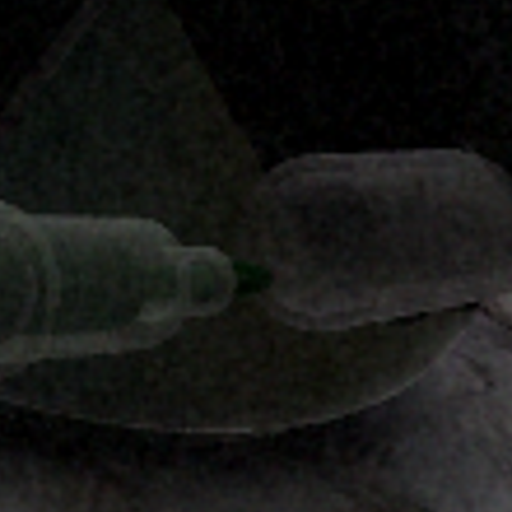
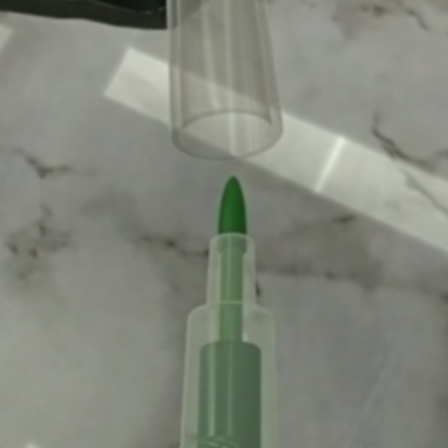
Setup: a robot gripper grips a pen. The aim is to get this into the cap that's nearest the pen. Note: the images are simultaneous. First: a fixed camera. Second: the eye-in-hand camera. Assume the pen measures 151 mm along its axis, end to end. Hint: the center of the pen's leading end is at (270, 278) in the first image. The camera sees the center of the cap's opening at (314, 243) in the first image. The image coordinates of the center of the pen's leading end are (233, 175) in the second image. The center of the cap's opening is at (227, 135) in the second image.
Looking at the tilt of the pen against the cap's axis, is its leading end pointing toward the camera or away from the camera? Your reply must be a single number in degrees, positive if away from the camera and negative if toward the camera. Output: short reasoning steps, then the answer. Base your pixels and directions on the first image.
If it were straight, the pen would be seen about 30° from end-on
It's seen about 34° from end-on
Its tail end leans 34 - 30 = 4° away from the camera, so its leading end points toward the camera
=> -4
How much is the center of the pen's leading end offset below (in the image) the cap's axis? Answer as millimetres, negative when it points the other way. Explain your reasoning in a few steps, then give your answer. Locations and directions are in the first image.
Leading end at (270, 278), cap at (314, 243)
Gap along the axis ≈ 3.0 mm
Pushed straight in, it lands at (295, 274)
Its miss has a component of 28.6 px down in the image
Scale that way ≈ 16.83 px/mm
Offset = 28.6 / 16.83 = 1.7 mm
=> 1.7
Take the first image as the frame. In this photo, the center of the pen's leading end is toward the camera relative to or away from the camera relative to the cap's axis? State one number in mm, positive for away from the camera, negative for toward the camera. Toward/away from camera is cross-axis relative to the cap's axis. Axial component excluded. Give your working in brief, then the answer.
The first image: leading end at (270, 278), cap at (314, 243)
The second image: leading end at (233, 175), cap at (227, 135)
Let g be the gap along the axis, d the offset away from the first image's camera, and s the offset downward in the first image
s ≈ 1.7 mm
In the first image it looks 2.8 mm out along the axis: 0.49 g + 0.87 d - 0.01 s = 2.8
In the second image it looks 3.7 mm out along the axis: 0.89 g + 0.35 d + 0.31 s = 3.7
Solving: g = 2.9 mm, d = 1.6 mm
=> 1.6
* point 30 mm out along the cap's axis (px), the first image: (41, 279)
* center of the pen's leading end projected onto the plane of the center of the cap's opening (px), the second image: (230, 146)
